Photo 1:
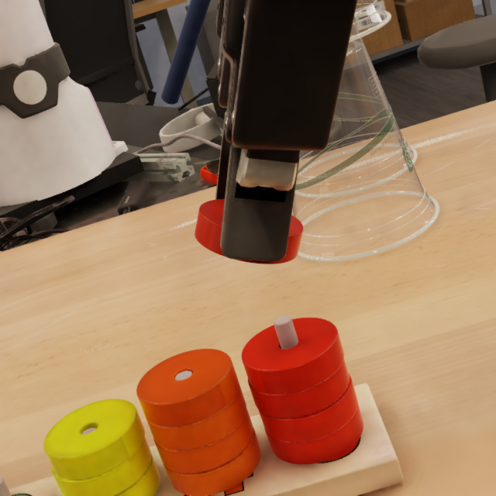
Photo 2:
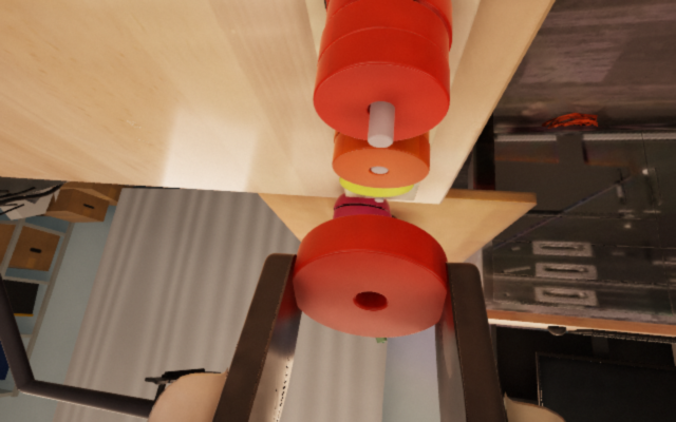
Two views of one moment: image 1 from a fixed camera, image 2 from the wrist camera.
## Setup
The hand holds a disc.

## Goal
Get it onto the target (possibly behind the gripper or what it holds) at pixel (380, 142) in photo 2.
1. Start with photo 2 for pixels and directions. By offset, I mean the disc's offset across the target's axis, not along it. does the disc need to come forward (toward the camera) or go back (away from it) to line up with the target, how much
forward, 4.0 mm
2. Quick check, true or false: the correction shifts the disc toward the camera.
True
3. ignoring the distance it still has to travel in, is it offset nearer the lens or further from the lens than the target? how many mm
further from the lens, 4.0 mm
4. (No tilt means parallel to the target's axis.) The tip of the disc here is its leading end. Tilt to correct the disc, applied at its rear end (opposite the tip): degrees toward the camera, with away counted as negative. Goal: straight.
-27°
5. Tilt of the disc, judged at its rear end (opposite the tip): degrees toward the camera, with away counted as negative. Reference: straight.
27°
